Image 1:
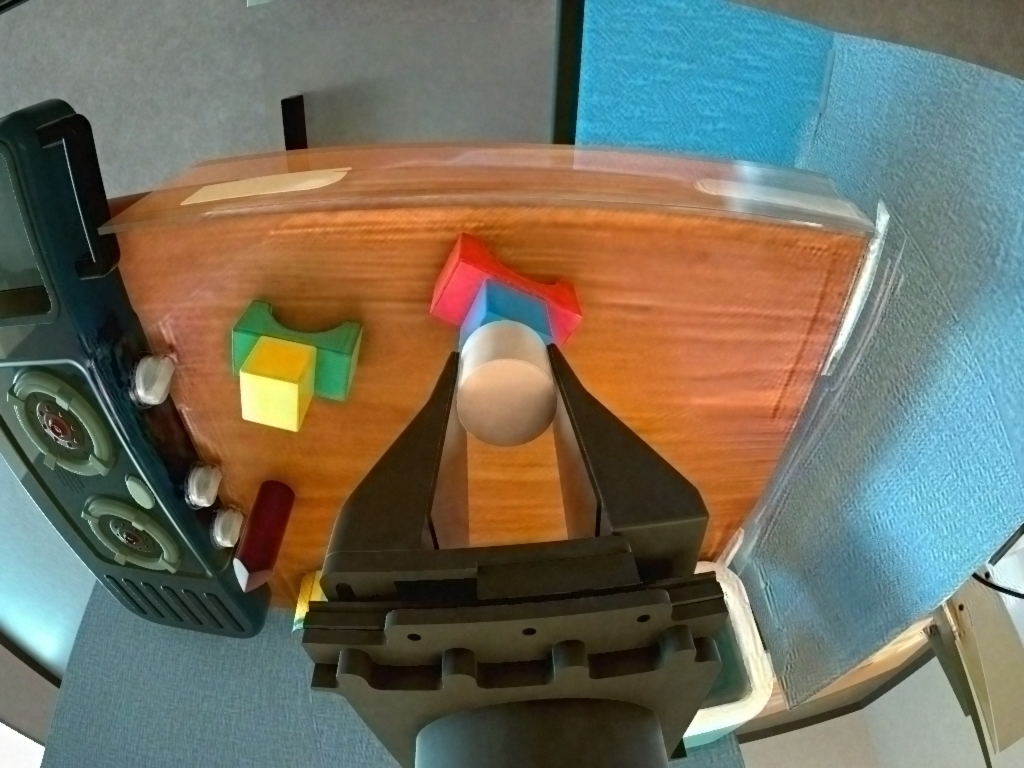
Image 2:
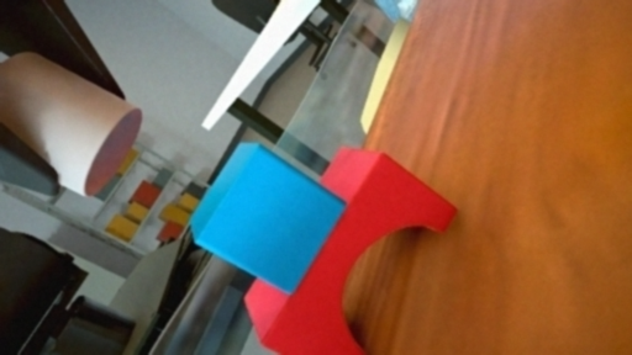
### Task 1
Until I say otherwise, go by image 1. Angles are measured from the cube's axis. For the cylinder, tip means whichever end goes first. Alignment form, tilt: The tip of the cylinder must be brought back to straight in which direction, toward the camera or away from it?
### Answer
The tip must be brought back 10.2° toward the camera.

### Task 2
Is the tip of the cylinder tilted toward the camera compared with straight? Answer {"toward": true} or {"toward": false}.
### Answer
{"toward": false}

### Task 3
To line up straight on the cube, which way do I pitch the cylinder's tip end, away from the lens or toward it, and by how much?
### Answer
Toward the lens, 10.2°

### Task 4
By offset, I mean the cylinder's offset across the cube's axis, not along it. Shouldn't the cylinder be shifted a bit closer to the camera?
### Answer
No
